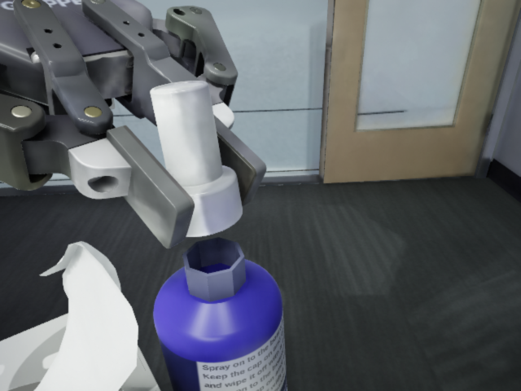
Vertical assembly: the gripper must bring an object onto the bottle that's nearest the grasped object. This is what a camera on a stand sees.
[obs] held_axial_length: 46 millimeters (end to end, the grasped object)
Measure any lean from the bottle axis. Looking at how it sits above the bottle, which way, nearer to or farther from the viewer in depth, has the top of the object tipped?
Away from the viewer

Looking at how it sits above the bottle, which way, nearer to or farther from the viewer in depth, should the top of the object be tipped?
Toward the viewer

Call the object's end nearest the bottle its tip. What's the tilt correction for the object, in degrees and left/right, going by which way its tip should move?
3.2° left

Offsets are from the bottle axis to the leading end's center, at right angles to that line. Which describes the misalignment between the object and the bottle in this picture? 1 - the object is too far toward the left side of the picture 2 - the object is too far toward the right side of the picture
1

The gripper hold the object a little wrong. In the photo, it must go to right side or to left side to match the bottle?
Right side

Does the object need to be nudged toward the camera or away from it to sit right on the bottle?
Toward it
